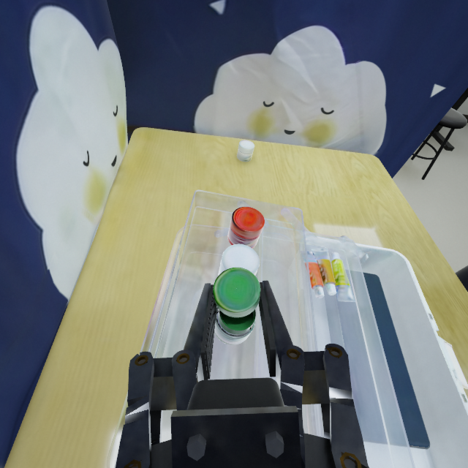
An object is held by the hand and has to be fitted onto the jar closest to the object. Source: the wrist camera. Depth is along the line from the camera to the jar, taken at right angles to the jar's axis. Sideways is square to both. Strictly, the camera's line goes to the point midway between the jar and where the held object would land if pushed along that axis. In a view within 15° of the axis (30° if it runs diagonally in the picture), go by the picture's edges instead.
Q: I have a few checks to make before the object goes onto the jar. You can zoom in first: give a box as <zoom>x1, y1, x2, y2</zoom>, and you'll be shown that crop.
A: <zoom>180, 240, 290, 350</zoom>
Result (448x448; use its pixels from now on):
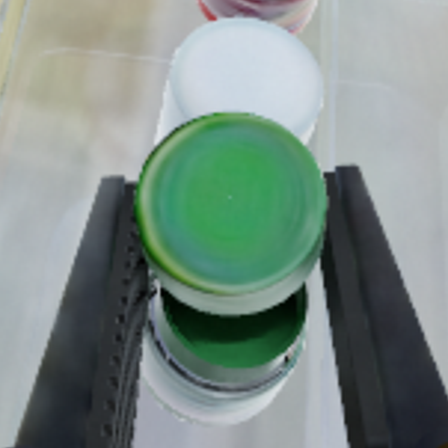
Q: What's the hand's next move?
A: Tilt the object's top 9° right and 9° away from the camera, pivoting on its leading end. Move the object 5.4 mm right and 6.1 mm towards the camera. Then guide it straight on.
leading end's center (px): [232, 221]
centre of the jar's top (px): [234, 292]
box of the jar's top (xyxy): [160, 222, 306, 368]
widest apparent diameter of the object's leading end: 186 px
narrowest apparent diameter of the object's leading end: 179 px
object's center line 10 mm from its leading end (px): [230, 200]
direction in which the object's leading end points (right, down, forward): [0.05, 0.55, 0.83]
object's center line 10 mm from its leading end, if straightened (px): [241, 196]
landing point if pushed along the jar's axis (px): [220, 251]
